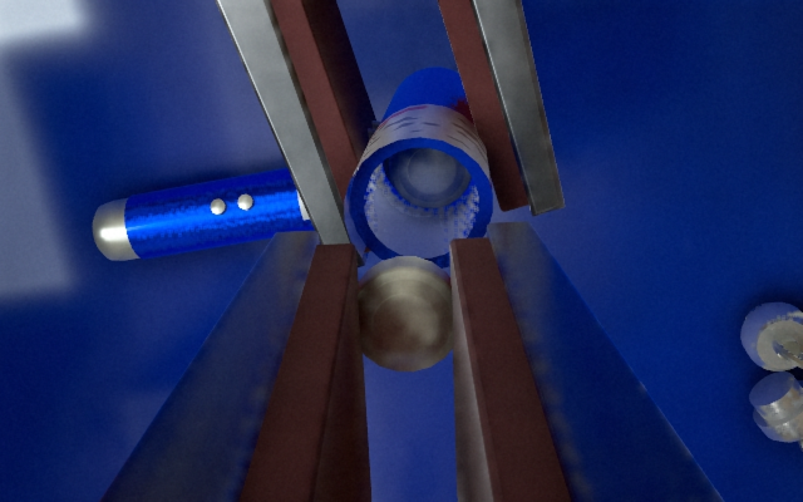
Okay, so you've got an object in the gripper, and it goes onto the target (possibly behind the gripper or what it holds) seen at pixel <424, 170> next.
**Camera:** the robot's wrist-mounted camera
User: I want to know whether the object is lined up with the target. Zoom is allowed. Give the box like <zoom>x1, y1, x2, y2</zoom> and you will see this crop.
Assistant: <zoom>210, 10, 590, 390</zoom>
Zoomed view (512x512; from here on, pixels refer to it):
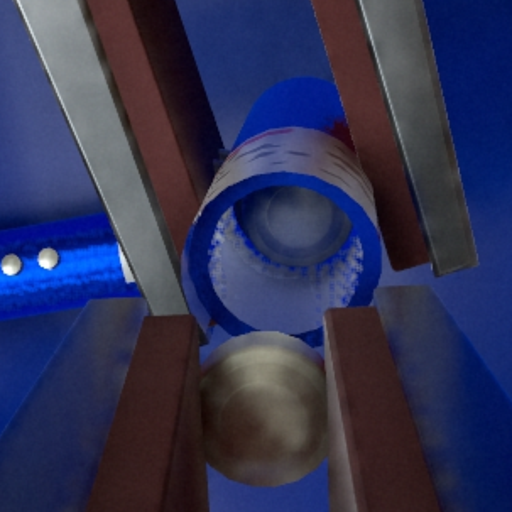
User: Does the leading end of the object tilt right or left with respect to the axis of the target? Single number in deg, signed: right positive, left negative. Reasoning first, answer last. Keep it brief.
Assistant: Leading end at [264, 399]
10 mm back along its center line: [263, 470]
If it were straight, that would be at [249, 468]
The difference has a component of 13.4 px right
At about 18.98 px/mm, that's 13.4 / 18.98 = 0.7 mm
Its back end leans asin(0.7 / 10) = 4° that way, so its leading end points left
Answer: -4
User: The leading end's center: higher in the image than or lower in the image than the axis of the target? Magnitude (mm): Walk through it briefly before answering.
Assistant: Leading end at [264, 399], target at [289, 215]
Gap along the axis ≈ 24.0 mm
Pushed straight on, it lands at [288, 289]
Its miss has a component of 73.9 px down in the image
Scale that way ≈ 12.37 px/mm
Offset = 73.9 / 12.37 = 6.0 mm
Answer: Lower, 6.0 mm
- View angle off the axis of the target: 13°
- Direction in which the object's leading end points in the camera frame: [0.01, -0.31, 0.95]
